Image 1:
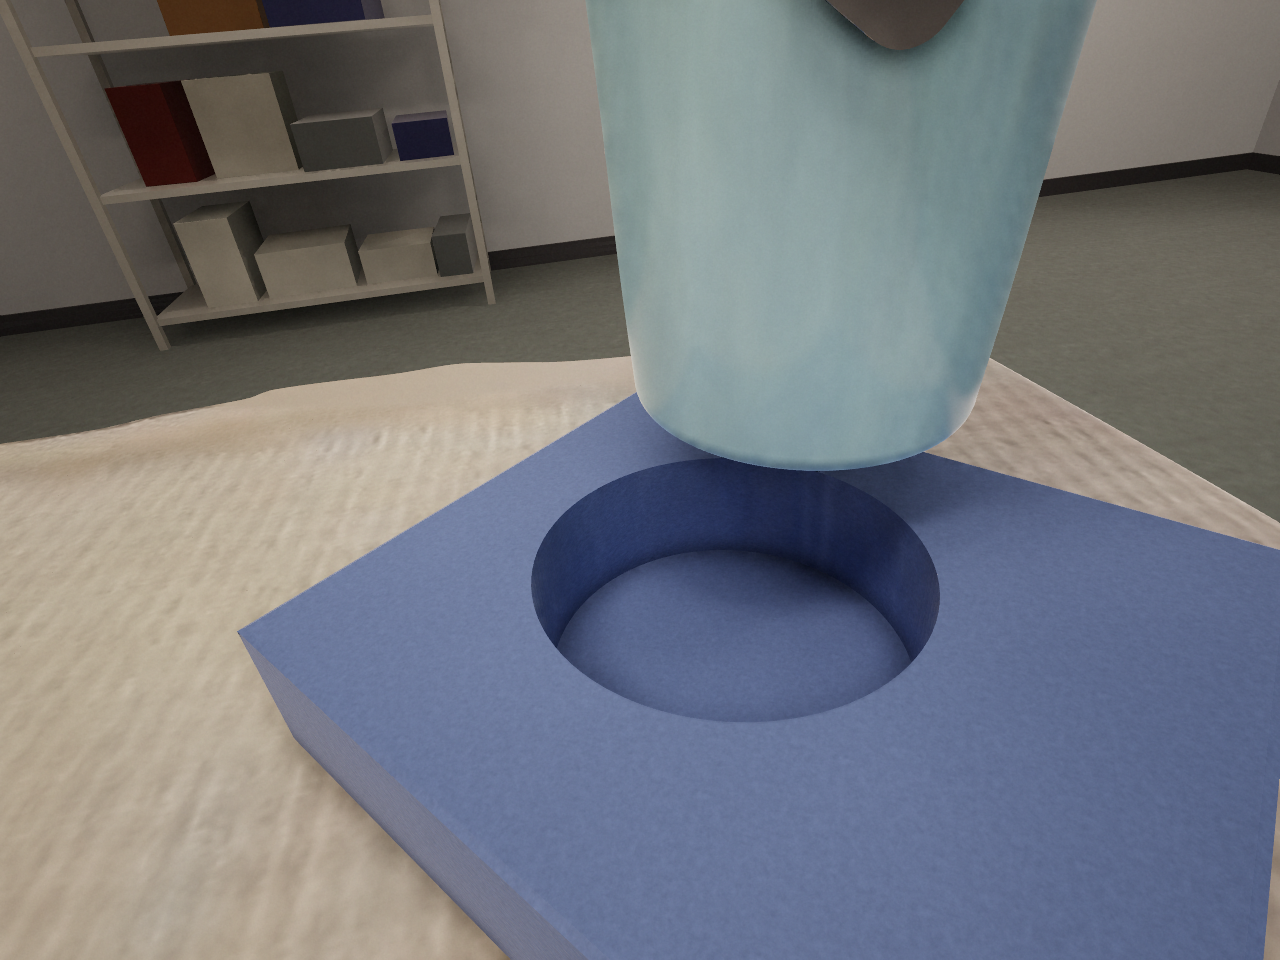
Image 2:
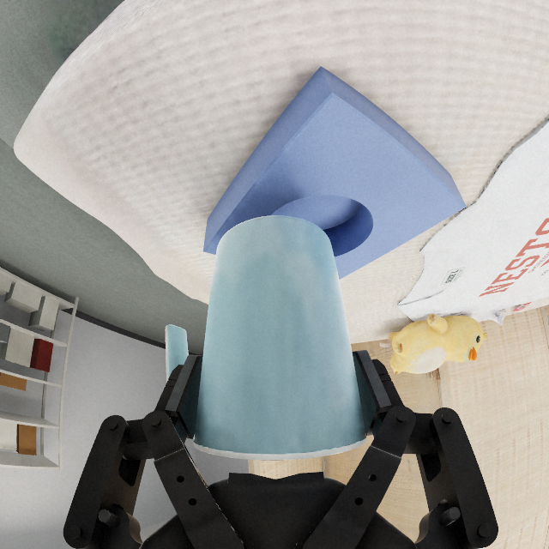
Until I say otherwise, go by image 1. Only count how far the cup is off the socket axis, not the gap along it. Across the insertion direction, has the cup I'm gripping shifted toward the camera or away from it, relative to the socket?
It has shifted away from the camera.
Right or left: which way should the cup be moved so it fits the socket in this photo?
left
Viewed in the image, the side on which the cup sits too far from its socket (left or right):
Right
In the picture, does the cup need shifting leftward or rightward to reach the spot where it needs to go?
It needs shifting leftward.
